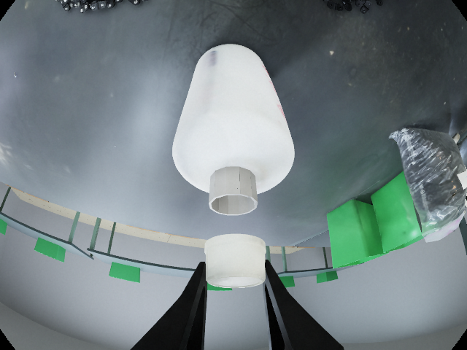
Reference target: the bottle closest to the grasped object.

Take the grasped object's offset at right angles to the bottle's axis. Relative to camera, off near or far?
Far
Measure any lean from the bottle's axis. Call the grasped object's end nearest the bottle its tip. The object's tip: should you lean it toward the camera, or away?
toward
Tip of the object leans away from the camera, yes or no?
Yes
